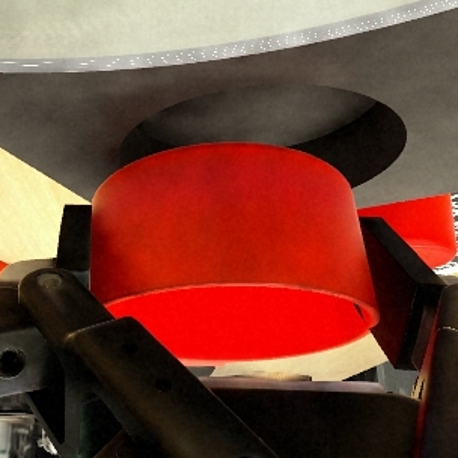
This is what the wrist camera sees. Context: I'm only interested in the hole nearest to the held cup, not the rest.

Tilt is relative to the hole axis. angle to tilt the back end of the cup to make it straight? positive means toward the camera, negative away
-4°
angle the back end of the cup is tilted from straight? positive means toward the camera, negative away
+4°
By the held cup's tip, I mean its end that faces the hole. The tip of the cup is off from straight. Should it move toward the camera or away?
toward
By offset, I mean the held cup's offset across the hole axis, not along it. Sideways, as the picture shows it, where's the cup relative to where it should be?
Too far left
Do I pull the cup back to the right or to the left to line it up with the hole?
right
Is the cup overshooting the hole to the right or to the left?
left
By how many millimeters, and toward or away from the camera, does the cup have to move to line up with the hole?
3.2 mm toward the camera.
